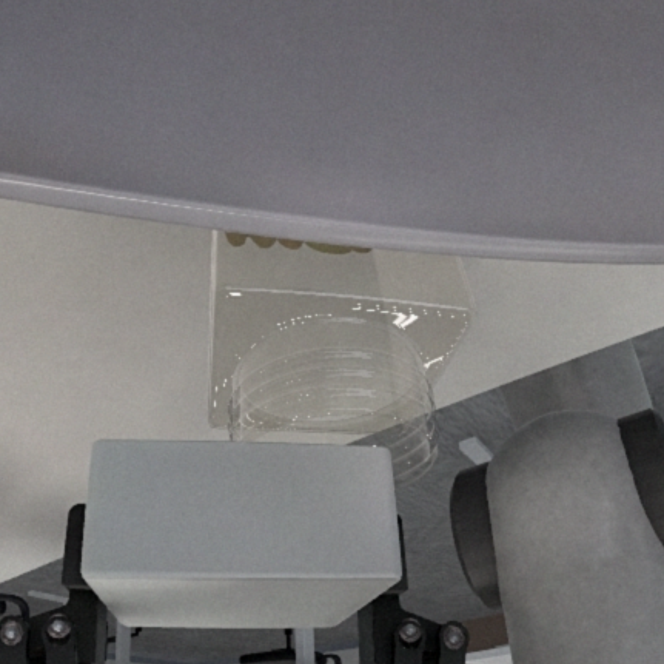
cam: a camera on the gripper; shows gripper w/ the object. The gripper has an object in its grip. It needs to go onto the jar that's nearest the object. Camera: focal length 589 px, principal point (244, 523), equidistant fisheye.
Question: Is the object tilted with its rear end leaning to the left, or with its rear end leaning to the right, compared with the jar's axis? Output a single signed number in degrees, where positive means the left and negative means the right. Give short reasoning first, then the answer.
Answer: Leading end at (235, 497)
20 mm back along its center line: (235, 582)
If it were straight, that would be at (235, 581)
The difference has a component of 0.6 px to the left
At about 4.57 px/mm, that's 0.6 / 4.57 = 0.1 mm
Its rear end leans asin(0.1 / 20) = 0° that way
Final answer: 0
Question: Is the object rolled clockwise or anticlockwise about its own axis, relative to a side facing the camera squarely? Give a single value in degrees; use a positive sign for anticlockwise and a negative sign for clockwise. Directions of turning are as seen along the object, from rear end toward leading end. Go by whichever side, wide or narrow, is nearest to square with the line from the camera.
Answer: -3
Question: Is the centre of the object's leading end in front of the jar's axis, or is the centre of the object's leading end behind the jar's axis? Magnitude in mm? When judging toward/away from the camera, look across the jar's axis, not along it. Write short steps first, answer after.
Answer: Leading end at (235, 497), jar at (336, 464)
Gap along the axis ≈ 4.0 mm
Pushed straight on, it lands at (235, 481)
Its miss has a component of 12.5 px away from the viewer
Scale that way ≈ 1.89 px/mm
Offset = 12.5 / 1.89 = 6.6 mm
Final answer: 6.6 mm behind
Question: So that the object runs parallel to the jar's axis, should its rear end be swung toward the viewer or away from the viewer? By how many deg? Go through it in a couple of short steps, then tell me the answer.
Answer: If it were straight, the object would be seen about 67° from end-on
It's seen about 69° from end-on
Its rear end leans 69 - 67 = 2° away from the viewer, so its leading end points toward the viewer
Final answer: 2° toward
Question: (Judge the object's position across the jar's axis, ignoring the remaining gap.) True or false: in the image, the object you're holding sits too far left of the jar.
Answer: True
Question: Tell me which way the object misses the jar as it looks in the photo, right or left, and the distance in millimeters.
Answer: Left, 23.0 millimeters
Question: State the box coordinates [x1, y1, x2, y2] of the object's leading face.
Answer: [89, 438, 393, 536]
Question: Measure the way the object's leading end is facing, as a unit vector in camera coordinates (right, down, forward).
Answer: [-0.01, -0.95, 0.32]
